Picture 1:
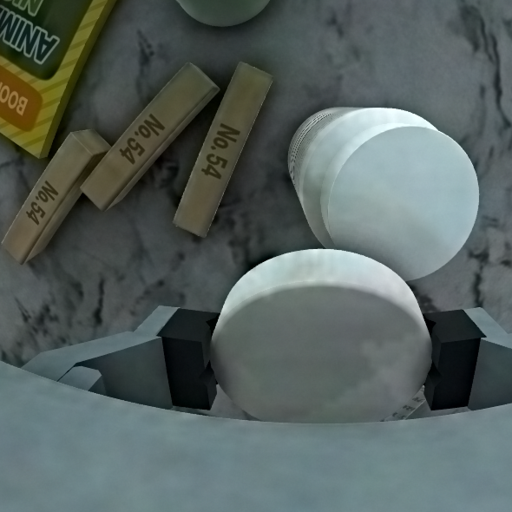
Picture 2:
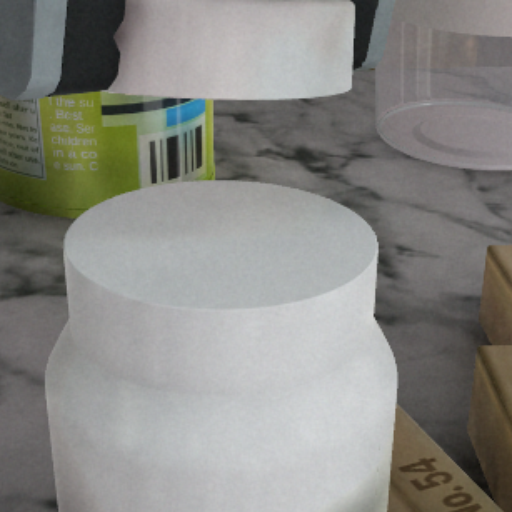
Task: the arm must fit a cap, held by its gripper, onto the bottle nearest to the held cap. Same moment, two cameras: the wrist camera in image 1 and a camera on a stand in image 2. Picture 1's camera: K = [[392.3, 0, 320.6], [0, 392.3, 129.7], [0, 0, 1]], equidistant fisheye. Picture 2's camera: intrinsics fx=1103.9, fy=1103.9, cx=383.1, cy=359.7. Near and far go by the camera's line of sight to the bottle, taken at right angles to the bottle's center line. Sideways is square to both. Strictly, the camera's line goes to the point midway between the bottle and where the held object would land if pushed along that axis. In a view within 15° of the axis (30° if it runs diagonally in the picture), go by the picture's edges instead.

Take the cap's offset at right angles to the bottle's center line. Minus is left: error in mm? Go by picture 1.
-34 mm
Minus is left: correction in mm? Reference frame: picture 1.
34 mm
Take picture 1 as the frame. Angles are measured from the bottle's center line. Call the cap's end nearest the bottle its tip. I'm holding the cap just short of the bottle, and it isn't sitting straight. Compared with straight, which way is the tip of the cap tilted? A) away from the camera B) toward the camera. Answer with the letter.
B
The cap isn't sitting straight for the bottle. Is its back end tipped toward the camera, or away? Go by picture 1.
Away
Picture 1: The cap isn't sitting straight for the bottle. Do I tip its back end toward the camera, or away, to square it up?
Toward
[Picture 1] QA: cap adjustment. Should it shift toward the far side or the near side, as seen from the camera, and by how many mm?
Near side, 12 mm
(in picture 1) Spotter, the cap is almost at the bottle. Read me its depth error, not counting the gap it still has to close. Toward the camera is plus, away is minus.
-12 mm
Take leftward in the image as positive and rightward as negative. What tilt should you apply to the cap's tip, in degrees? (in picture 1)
10°
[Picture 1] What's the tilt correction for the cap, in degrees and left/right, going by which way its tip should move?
10° left
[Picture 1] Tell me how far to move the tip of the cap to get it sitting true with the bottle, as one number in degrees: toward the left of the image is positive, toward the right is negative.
10°
